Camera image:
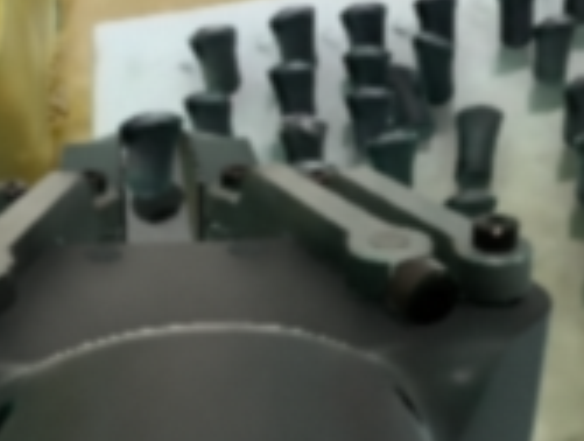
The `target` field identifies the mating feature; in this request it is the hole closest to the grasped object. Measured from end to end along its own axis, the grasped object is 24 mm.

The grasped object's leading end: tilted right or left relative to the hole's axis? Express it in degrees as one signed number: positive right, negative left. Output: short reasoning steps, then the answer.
Leading end at x=149, y=180
20 mm back along its center line: x=150, y=131
If it were straight, that would be at x=130, y=132
The difference has a component of 19.0 px right
At about 4.6 px/mm, that's 19.0 / 4.6 = 4.1 mm
Its top leans asin(4.1 / 20) = 12° that way, so its leading end points left
Answer: -12

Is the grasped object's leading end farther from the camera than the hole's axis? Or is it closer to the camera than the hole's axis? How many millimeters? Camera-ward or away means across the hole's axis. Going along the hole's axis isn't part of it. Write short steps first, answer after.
Leading end at x=149, y=180, hole at x=157, y=200
Gap along the axis ≈ 20.6 mm
Pushed straight in, it lands at x=165, y=222
Its miss has a component of 23.1 px closer to the camera
Scale that way ≈ 3.35 px/mm
Offset = 23.1 / 3.35 = 6.9 mm
Answer: Closer, 6.9 mm

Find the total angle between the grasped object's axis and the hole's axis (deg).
12 degrees
